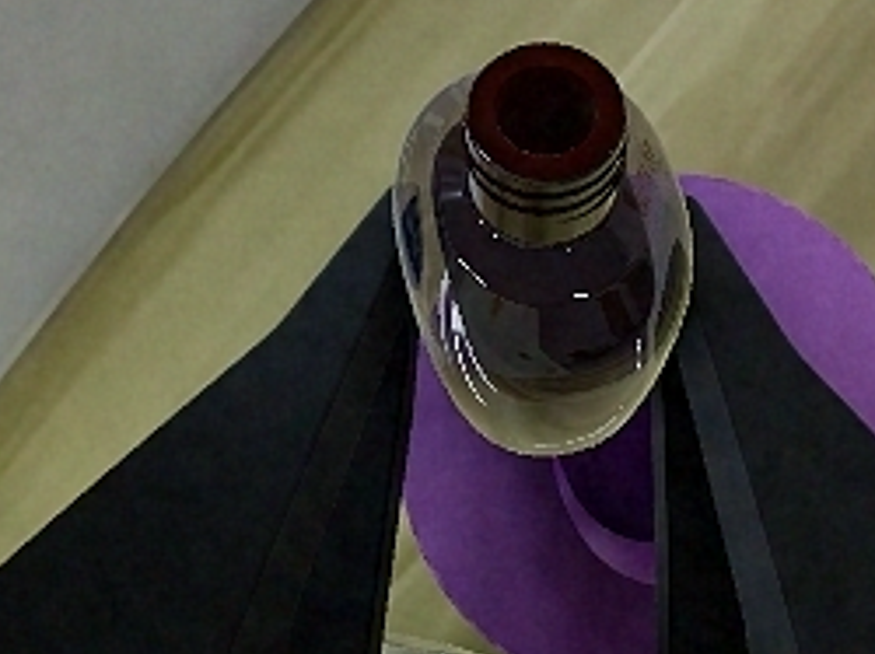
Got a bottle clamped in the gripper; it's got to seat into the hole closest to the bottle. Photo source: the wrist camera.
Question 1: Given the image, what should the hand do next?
Tilt the bottle's rear end 18° down in the image, pivoting on its leading end. Shift the bottle 16.3 mm right and 14.6 mm down in the image. Then slide it straight in.
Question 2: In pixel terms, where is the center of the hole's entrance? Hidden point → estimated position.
(668, 445)
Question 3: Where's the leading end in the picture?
(537, 326)
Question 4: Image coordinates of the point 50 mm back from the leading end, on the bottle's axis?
(545, 123)
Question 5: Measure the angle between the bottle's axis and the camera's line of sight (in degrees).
18°
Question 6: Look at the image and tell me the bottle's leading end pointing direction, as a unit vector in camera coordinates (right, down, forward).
[0.03, 0.31, 0.95]
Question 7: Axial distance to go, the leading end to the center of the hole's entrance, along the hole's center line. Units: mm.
Can't tell exactly from nearly end-on: roughly 0 to 14 mm. A look from the side would settle it.
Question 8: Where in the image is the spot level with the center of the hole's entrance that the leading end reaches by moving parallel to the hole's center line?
(538, 327)
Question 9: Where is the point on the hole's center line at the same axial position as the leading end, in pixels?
(674, 450)
